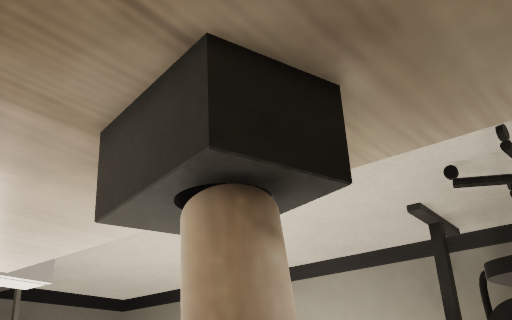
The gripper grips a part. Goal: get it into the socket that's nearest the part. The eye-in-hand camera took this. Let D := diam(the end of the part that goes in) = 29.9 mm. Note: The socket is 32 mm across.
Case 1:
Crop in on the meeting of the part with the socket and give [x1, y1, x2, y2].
[100, 30, 390, 320]
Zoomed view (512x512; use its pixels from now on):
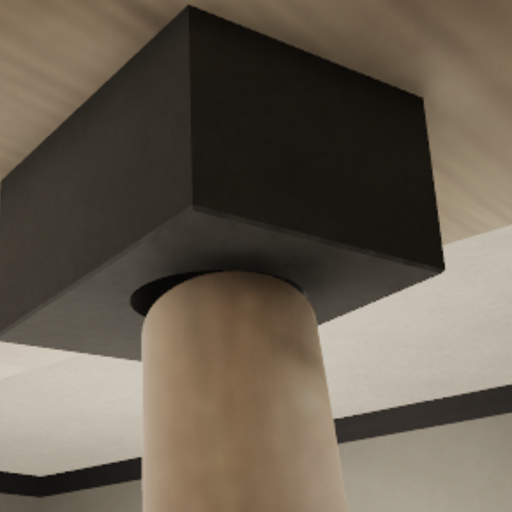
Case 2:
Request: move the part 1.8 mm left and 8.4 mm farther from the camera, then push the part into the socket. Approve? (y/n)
No. Tilt the part's back end 3° left and 23° farther from the camera, pivoting on its leading end. Then make that move, and slide it straight in.
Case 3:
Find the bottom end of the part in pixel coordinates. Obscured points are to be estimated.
(229, 328)
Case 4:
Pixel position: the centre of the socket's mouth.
(218, 301)
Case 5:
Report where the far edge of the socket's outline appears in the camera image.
(219, 327)
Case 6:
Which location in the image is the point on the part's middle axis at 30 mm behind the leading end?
(244, 482)
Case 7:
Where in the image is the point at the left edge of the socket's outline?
(129, 304)
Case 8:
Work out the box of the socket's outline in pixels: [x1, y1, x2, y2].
[129, 269, 306, 327]
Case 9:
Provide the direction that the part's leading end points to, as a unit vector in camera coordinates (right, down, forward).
[-0.11, -0.69, 0.72]
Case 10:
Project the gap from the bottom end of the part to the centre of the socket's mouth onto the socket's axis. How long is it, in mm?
7.9 mm
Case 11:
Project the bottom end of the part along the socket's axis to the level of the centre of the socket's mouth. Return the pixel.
(228, 284)
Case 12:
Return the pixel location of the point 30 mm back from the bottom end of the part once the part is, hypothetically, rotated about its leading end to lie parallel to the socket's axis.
(235, 510)
